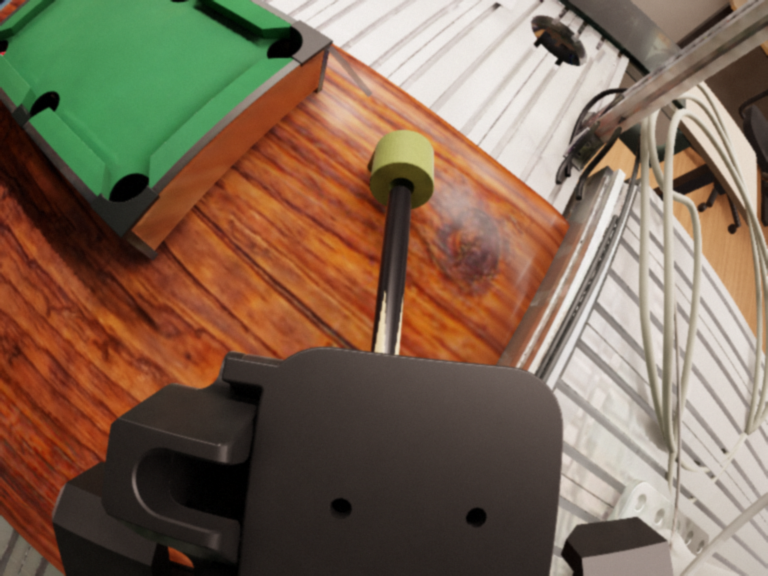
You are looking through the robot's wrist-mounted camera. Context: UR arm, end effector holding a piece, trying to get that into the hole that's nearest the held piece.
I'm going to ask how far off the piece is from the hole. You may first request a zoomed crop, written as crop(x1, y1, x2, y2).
crop(340, 140, 450, 250)
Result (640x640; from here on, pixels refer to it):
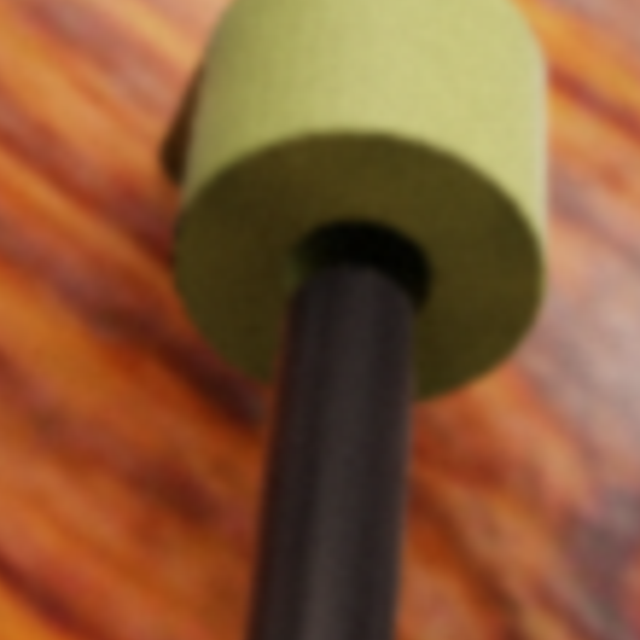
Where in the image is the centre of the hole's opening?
(358, 277)
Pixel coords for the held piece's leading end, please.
(350, 304)
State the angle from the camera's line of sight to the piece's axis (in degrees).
40.7
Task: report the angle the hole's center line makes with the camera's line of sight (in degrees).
41.1
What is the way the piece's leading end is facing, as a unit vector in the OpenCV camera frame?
[0.09, -0.81, 0.58]
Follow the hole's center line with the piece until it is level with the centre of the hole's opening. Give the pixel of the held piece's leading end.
(354, 260)
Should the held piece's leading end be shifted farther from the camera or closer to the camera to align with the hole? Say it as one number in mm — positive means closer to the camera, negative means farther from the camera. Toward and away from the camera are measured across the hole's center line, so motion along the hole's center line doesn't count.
-2.9
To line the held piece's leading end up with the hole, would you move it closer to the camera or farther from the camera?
farther
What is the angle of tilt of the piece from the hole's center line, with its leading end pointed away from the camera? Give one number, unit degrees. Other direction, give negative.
1.1
